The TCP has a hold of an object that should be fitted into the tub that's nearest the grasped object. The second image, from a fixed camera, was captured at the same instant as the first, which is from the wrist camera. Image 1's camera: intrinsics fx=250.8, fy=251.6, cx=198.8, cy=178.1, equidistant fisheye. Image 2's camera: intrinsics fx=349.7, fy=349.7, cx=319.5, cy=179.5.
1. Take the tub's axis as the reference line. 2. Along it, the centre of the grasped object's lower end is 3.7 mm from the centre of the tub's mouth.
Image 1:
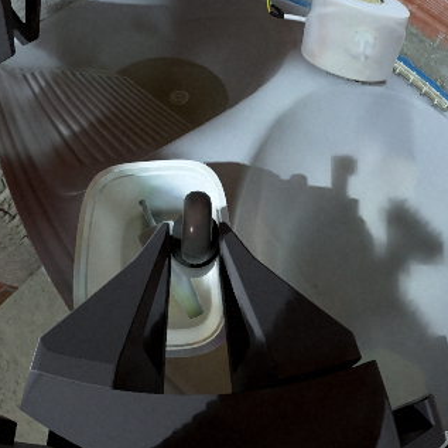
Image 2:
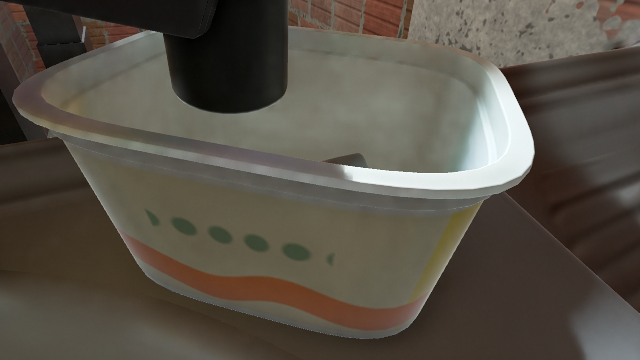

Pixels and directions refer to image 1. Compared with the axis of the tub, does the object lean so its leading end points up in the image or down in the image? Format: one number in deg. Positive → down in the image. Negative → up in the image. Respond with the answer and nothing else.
5
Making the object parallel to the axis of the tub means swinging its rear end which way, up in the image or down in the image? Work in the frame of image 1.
Down
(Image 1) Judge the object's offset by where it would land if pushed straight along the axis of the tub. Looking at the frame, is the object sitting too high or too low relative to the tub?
Too low
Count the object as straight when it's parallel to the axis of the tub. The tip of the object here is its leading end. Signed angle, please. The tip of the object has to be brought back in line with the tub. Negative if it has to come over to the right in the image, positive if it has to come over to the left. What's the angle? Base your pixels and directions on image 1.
-4°
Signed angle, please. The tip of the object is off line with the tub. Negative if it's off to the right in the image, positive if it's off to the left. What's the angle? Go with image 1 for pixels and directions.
4°
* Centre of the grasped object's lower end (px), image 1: [193, 256]
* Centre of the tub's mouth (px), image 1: [149, 250]
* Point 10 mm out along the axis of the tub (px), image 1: [145, 246]
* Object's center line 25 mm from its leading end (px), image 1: [195, 239]
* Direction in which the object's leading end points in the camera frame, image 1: [-0.05, 0.56, 0.83]
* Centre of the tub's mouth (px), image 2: [289, 69]
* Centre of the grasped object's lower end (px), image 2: [231, 86]
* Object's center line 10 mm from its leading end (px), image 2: [228, 39]
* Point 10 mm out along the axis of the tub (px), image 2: [289, 30]
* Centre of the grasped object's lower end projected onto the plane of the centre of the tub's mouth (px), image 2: [233, 102]
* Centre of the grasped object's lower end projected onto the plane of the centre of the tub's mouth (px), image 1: [193, 257]
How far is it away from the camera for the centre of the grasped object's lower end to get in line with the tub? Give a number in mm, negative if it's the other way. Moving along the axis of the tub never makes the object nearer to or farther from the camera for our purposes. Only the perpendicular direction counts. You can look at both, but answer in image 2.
20.3
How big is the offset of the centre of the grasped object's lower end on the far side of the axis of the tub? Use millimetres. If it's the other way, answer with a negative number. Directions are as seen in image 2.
-20.3
